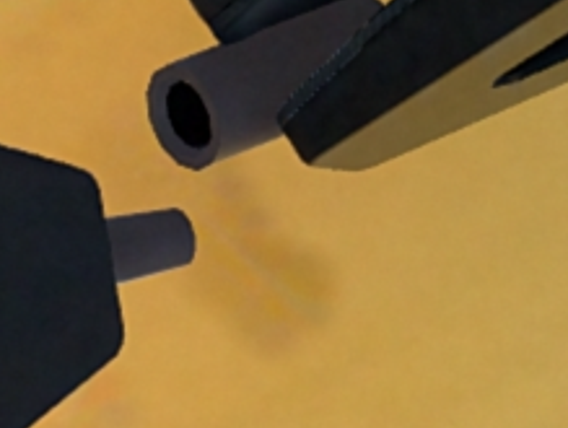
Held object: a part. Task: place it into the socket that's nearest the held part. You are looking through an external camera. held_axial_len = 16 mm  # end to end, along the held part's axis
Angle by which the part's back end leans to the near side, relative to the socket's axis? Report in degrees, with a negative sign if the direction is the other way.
-4

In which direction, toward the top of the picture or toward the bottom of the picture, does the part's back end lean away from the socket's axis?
Up

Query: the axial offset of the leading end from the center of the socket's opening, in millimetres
1.4 mm

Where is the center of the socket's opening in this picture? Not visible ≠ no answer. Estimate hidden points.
(184, 117)

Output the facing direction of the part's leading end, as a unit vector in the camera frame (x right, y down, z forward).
[0.85, -0.16, 0.50]

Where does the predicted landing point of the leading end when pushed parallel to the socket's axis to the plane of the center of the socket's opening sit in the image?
(194, 231)

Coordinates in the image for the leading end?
(180, 236)

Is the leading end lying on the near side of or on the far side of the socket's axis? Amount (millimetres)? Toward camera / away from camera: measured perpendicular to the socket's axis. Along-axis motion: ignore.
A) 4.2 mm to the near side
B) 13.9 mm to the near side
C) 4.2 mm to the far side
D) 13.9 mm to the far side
C

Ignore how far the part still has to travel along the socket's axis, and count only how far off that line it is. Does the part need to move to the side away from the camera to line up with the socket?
No
